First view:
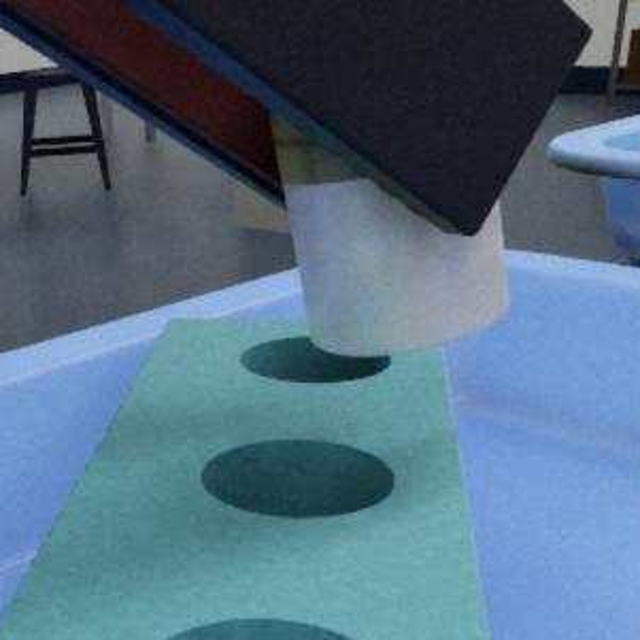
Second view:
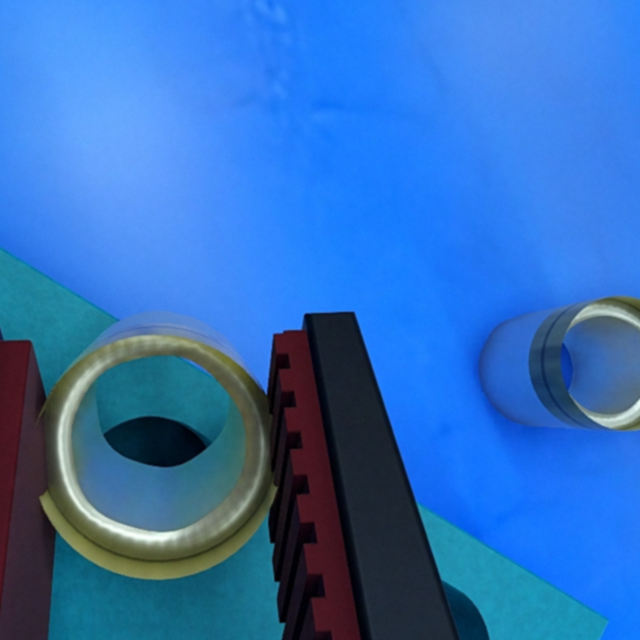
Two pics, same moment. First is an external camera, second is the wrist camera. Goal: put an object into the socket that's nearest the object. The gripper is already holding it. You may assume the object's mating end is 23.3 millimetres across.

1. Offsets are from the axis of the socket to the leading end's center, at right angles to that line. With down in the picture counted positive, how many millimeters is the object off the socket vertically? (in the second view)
-14 mm
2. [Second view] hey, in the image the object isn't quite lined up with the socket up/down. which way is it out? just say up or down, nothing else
up
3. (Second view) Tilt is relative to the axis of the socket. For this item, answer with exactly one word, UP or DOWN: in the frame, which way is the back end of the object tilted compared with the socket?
DOWN
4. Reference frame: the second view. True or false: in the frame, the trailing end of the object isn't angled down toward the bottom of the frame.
False
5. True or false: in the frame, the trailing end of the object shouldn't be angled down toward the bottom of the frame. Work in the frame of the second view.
True
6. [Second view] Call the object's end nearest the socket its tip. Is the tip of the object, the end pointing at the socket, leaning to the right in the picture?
Yes
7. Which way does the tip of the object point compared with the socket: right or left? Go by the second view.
Right
